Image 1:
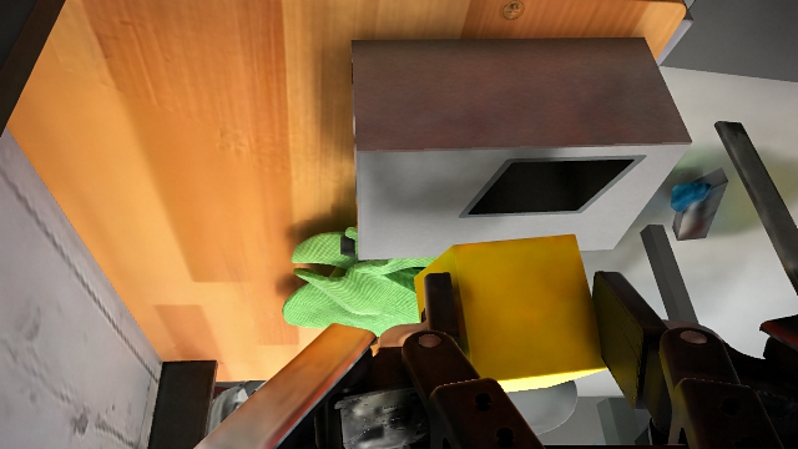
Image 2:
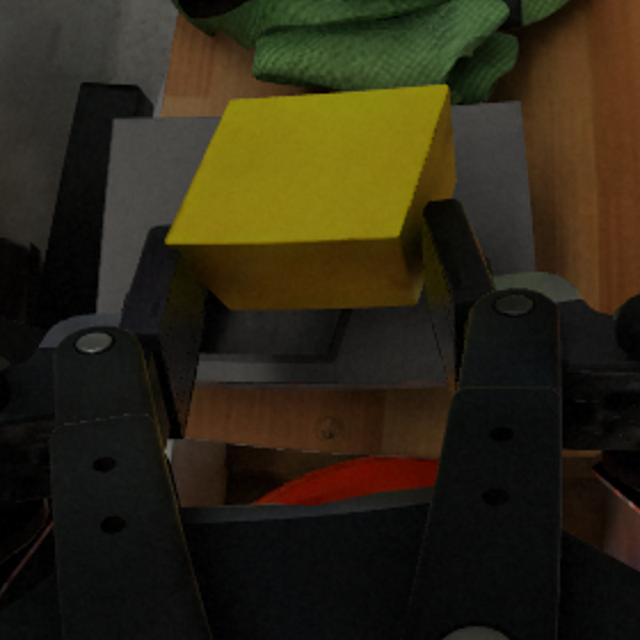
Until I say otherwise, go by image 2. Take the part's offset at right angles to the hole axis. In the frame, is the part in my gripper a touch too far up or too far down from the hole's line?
up
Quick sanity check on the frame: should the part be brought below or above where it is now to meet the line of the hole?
Below
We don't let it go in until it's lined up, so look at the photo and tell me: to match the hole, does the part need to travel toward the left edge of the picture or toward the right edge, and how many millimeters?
Toward the left edge, 22 mm
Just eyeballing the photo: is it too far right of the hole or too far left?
It's too far right.
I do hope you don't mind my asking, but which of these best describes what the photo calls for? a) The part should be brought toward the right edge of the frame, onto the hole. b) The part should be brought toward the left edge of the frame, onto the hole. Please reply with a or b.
b
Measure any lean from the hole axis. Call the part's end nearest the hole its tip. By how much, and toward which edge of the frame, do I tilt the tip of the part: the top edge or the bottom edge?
8° toward the top edge
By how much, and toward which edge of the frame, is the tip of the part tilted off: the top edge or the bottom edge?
8° toward the bottom edge
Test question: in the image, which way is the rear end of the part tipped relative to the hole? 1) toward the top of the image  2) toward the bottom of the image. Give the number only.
1
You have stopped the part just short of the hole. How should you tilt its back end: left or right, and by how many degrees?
Right, 3°
